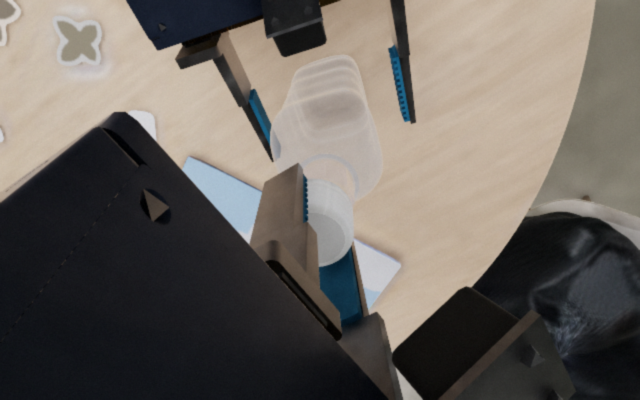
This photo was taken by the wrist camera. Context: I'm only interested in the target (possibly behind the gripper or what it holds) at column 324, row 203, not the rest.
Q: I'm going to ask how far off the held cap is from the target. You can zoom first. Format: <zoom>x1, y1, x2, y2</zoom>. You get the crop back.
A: <zoom>250, 120, 400, 270</zoom>
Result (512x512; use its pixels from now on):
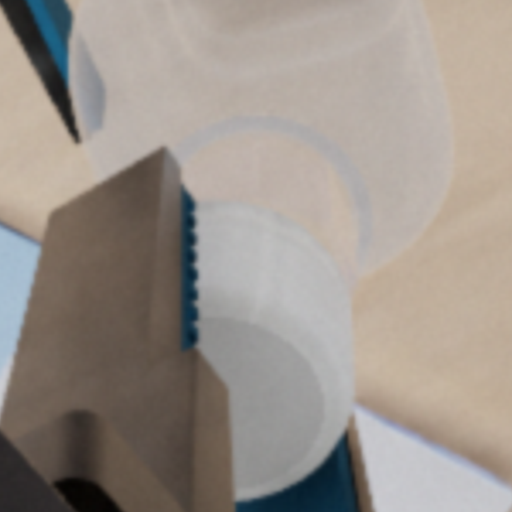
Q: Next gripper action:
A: Tilt the held cap's back end 6 degrees closer to the camera, pivoting on its leading end. Move the held cap 3.8 mm right. Then guide it straight on.
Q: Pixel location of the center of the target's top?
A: (253, 283)
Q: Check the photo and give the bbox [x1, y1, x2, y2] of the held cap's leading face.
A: [99, 194, 345, 395]
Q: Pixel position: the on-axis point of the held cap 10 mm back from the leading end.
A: (217, 346)
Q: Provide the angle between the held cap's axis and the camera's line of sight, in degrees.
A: 35
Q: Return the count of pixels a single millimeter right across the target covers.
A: 7.6
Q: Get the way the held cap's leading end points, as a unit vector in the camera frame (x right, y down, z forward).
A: [0.05, -0.55, 0.83]
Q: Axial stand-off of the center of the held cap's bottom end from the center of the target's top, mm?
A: 4.3 mm
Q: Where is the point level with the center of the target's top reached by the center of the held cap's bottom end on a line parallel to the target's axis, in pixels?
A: (224, 284)
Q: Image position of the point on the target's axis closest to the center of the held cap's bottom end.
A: (252, 299)
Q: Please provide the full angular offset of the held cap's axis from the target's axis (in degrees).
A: 6
